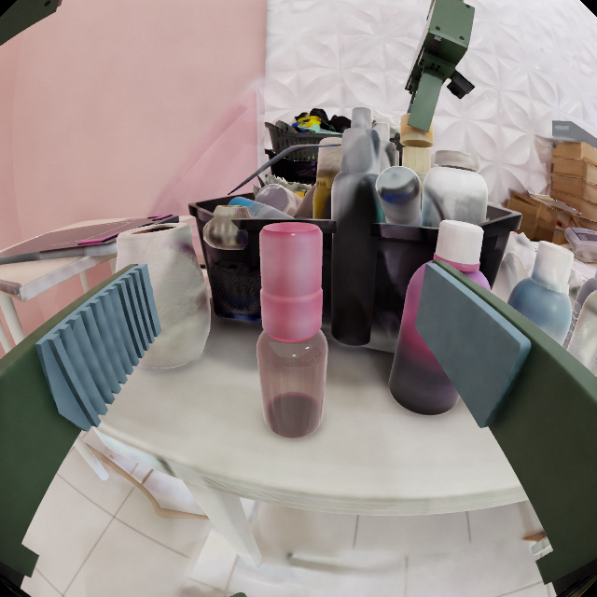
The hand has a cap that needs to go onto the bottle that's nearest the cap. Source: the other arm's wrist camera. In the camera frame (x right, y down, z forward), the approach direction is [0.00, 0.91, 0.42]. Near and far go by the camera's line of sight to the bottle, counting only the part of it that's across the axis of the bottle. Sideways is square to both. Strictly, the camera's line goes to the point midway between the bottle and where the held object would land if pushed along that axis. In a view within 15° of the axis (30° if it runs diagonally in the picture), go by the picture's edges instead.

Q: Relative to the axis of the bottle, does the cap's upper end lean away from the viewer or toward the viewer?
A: away

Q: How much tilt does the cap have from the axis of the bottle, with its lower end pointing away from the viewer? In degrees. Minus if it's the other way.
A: -7

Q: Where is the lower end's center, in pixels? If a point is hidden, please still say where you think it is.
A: (417, 143)

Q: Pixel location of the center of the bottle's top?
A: (417, 148)

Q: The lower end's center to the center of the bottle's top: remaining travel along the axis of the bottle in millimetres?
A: 5.4 mm

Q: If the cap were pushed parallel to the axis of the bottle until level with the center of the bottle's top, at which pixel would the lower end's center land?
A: (416, 148)
